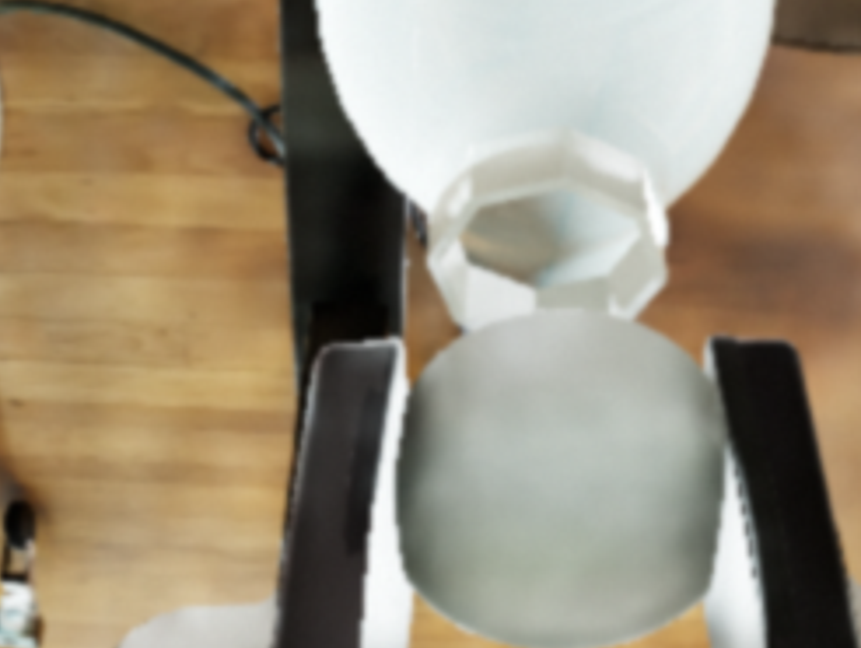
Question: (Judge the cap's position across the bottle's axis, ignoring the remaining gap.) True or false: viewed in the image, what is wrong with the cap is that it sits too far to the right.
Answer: True
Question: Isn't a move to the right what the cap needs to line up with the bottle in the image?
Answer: No
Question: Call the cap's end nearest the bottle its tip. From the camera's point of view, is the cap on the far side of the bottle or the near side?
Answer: The near side
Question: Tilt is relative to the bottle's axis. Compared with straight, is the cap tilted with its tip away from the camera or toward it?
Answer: It's tilted with its tip away from the camera.
